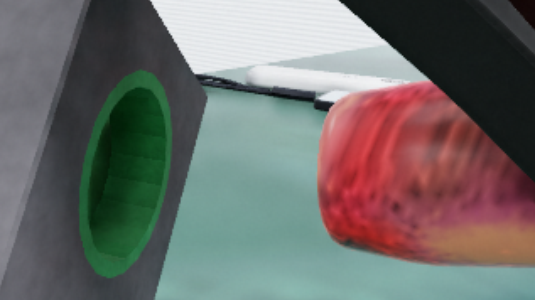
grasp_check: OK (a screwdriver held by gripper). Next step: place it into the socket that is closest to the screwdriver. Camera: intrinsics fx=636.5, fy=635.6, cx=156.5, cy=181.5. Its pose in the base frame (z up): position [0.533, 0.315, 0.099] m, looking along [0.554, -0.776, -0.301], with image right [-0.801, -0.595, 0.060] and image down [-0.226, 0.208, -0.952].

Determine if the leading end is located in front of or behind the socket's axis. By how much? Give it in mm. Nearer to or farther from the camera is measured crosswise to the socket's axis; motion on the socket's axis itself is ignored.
behind, 10.5 mm

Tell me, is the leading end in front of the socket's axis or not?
no

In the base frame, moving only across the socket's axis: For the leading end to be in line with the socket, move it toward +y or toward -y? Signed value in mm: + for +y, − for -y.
+11.7

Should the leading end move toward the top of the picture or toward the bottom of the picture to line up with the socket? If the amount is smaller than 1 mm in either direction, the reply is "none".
down

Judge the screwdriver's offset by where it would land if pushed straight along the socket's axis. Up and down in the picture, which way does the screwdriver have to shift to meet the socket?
Down

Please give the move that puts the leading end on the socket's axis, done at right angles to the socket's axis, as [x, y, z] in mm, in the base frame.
[-2.7, 11.7, -3.6]

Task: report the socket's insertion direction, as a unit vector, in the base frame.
[0.97, 0.22, 0.00]

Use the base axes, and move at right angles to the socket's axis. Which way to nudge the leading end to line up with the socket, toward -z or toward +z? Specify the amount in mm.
-z, 3.6 mm

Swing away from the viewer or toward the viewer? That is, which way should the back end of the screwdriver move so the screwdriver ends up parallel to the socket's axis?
away

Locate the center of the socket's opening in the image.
(131, 175)

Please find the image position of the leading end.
(334, 170)

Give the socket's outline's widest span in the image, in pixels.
178 px

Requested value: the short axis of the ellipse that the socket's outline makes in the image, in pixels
73 px

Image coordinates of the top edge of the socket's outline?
(147, 87)

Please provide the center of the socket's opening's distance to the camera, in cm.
11.3 cm

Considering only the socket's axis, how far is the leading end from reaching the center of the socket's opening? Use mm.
33.1 mm

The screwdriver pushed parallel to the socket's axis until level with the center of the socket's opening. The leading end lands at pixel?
(159, 142)

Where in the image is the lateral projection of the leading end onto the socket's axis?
(319, 210)
